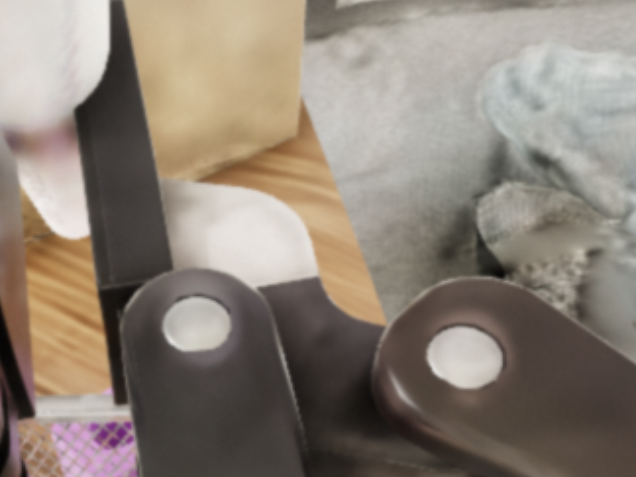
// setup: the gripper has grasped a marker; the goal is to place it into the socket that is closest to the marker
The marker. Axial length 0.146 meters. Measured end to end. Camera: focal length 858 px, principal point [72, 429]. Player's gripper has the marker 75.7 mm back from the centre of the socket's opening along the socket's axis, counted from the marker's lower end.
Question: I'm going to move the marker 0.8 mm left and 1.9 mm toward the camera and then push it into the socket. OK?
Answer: No. Swing the marker's upper end 43 degrees away from the camera, pivoting on its lower end. Then make that move, and slide it straight in.
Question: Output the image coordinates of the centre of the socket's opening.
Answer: [115, 427]
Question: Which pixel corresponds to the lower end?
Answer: [74, 206]
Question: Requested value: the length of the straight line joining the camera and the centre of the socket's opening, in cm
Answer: 24.1 cm
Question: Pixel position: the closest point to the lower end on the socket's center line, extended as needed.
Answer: [71, 212]
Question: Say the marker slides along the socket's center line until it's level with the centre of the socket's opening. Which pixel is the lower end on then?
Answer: [117, 421]
